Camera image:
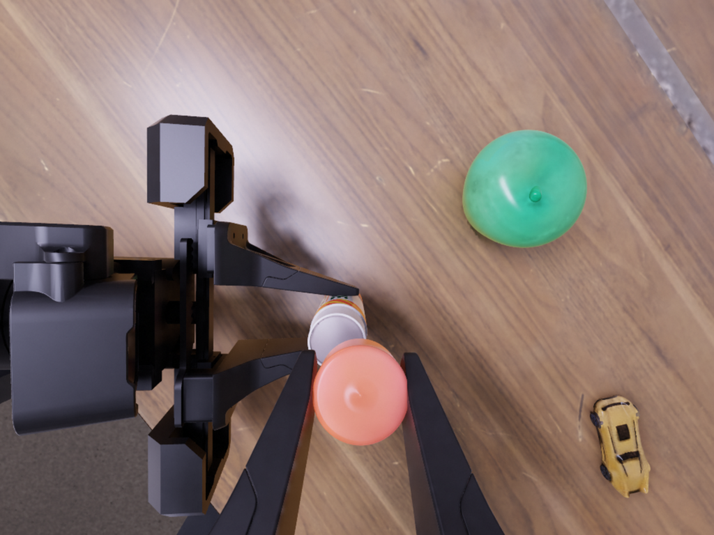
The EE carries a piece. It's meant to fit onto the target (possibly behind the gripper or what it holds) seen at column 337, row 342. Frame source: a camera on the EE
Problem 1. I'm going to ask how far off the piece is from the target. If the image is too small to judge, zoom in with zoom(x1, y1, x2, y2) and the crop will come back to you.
zoom(270, 260, 440, 430)
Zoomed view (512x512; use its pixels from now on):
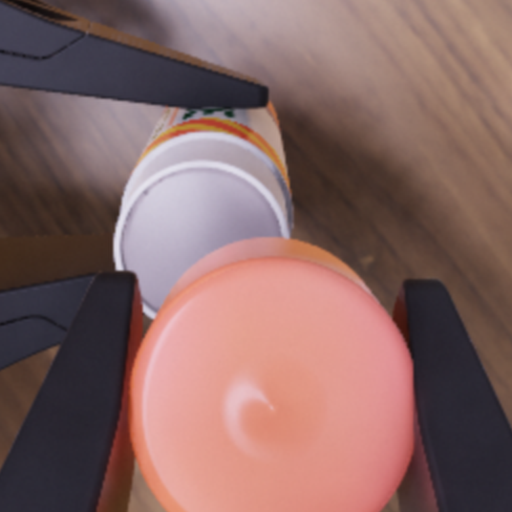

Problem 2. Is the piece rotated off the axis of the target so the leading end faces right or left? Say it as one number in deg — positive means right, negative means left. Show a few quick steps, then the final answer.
Leading end at [269, 359]
20 mm back along its center line: [273, 397]
If it were straight, that would be at [274, 438]
The difference has a component of 3.0 px left
At about 10.5 px/mm, that's 3.0 / 10.5 = 0.3 mm
Its back end leans asin(0.3 / 20) = 1° that way, so its leading end points right
Answer: 1

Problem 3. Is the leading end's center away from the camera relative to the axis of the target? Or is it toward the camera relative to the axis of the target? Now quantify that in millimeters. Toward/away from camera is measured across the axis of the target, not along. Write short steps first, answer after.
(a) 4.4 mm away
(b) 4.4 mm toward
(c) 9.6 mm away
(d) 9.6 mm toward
Leading end at [269, 359], target at [202, 248]
Gap along the axis ≈ 29.1 mm
Pushed straight on, it lands at [265, 281]
Its miss has a component of 31.1 px away from the camera
Scale that way ≈ 7.06 px/mm
Offset = 31.1 / 7.06 = 4.4 mm
Answer: a

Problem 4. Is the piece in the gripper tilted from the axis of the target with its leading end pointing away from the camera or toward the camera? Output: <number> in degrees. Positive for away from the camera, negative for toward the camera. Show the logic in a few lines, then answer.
If it were straight, the piece would be seen about 21° from end-on
It's seen about 10° from end-on
Its back end leans 21 - 10 = 11° toward the camera, so its leading end points away from the camera
Answer: 11
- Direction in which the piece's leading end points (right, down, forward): [-0.01, 0.12, 0.99]
